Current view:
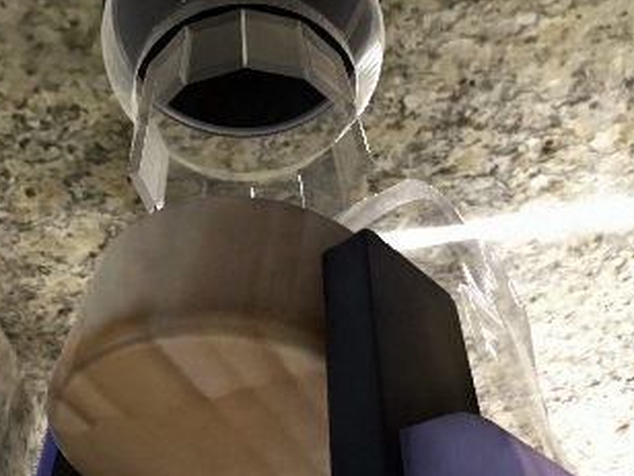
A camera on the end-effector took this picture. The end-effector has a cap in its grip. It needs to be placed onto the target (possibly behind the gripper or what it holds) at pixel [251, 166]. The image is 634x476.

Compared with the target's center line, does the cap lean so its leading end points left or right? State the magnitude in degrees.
Right, 8°
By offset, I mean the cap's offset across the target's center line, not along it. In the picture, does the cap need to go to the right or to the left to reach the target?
It needs to go to the right.
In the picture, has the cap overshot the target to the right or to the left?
It has overshot to the left.
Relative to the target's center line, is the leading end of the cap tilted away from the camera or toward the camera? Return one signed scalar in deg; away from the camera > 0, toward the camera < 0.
-2
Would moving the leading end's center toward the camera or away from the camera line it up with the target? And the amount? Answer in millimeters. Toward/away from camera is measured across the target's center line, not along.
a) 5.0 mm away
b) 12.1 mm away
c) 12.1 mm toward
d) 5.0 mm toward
c
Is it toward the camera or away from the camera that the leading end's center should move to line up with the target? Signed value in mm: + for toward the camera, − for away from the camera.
12.1
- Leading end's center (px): [248, 311]
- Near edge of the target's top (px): [247, 57]
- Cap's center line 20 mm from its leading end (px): [231, 426]
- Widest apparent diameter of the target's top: 240 px
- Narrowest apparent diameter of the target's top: 194 px
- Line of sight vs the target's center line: 35°
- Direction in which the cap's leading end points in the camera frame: [0.06, -0.58, 0.81]
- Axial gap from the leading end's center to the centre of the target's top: 23.1 mm
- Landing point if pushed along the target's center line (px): [245, 219]
